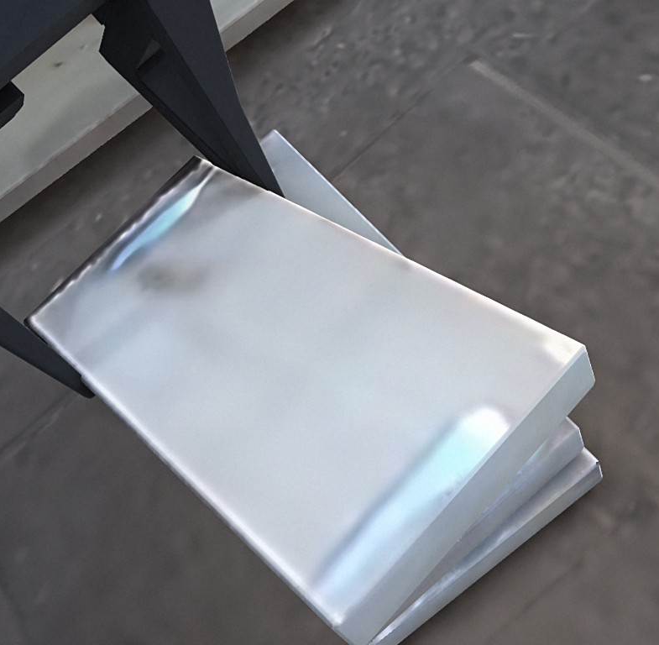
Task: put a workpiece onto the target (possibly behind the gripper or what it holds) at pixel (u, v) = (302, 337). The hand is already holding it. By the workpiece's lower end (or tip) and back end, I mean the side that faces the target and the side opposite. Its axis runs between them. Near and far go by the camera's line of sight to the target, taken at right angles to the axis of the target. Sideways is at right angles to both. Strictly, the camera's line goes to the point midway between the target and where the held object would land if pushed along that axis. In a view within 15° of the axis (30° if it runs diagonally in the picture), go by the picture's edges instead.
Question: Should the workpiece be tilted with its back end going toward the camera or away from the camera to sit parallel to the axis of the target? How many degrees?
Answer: Toward, 10°
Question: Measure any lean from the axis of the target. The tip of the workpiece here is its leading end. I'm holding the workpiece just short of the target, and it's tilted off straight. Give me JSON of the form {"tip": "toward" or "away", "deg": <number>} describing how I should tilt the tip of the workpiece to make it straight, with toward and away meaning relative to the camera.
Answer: {"tip": "away", "deg": 10}
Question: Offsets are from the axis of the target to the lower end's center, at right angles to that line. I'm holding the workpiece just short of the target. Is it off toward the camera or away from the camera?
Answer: It's off toward the camera.
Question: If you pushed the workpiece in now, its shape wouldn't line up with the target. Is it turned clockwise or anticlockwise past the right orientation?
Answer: It's turned anticlockwise past it.
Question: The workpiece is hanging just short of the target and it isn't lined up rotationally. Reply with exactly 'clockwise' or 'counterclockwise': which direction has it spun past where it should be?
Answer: counterclockwise
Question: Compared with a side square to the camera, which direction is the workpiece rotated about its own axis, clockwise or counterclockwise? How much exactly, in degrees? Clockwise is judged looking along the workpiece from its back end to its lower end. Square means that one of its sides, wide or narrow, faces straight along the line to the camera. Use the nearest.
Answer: Counterclockwise, 12°
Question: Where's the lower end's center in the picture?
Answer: (271, 359)
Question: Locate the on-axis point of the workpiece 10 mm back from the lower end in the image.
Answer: (254, 338)
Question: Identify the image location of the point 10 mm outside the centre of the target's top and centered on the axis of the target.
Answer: (289, 322)
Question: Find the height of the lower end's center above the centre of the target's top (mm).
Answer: 17.2 mm
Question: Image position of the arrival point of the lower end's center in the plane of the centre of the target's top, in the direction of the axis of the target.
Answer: (295, 384)
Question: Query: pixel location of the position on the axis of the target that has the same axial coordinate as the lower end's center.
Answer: (279, 310)
